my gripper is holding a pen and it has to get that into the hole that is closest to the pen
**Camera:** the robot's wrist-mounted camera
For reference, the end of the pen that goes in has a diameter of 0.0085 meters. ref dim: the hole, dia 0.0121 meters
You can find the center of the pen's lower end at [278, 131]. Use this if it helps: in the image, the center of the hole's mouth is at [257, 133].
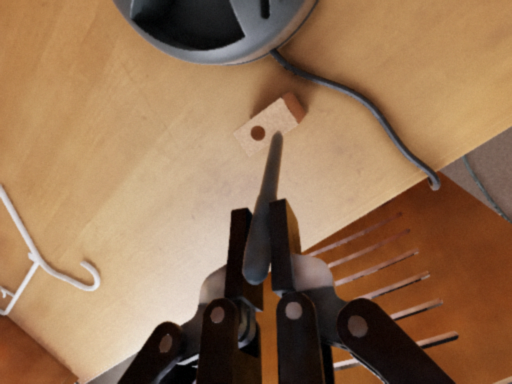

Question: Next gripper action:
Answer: Tilt the pen's tail end 9° left and 7° up in the image, pivoting on its leading end. Shift the pen 19 mm left and 4 mm down in the image. Then guide it straight in.
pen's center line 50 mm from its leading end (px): [273, 161]
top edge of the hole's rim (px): [257, 125]
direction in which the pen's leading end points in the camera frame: [0.13, -0.53, 0.84]
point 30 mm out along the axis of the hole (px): [246, 142]
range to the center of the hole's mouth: 23.2 cm
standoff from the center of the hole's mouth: 9 mm
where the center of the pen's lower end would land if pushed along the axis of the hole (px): [281, 129]
